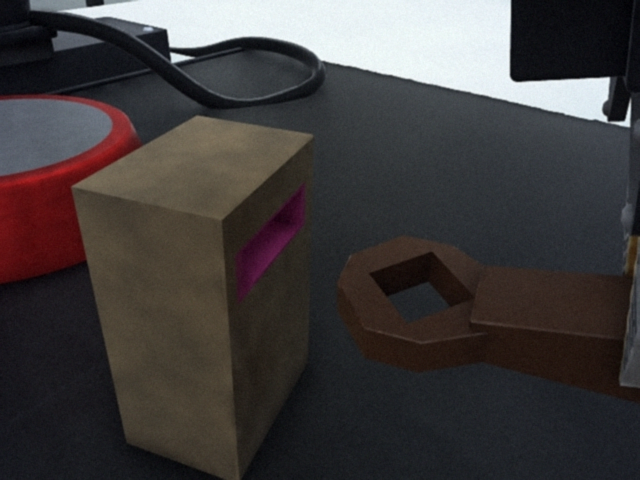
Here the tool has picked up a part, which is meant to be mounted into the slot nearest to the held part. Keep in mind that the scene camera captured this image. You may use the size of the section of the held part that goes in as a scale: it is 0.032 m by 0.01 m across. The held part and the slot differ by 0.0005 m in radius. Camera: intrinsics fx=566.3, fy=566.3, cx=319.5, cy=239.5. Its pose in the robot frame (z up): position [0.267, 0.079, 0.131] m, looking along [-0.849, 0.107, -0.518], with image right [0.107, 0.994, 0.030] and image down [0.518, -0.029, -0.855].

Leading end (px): (343, 283)
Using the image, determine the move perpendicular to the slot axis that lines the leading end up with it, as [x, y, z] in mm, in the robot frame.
[0.2, -0.1, 8.5]
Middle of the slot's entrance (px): (274, 237)
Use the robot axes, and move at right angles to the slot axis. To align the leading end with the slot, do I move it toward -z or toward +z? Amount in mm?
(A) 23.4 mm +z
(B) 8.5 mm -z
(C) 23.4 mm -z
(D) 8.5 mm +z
D
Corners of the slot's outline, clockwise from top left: (301, 188), (300, 226), (243, 294), (241, 252)
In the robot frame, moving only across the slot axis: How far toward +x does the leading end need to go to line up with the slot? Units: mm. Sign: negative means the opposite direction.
0.2
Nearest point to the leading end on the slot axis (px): (345, 253)
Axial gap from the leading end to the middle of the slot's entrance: 17.8 mm
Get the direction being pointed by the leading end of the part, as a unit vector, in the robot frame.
[-0.45, -0.89, -0.01]
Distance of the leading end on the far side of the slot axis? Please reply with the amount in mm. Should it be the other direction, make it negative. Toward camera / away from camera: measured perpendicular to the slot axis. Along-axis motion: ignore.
5.1
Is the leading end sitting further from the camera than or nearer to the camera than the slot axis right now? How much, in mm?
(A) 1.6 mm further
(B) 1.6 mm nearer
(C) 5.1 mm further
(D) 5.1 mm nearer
C
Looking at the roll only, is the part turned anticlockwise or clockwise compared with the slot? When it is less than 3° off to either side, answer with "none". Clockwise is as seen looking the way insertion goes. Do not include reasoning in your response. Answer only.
Anticlockwise
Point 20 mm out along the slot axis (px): (354, 255)
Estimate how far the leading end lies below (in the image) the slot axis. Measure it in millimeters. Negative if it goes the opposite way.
6.8
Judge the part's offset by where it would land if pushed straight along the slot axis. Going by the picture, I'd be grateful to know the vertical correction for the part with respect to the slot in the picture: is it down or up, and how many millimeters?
Up, 6.8 mm
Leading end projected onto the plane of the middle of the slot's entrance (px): (275, 266)
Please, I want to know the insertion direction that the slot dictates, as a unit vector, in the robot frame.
[-0.45, -0.89, 0.00]
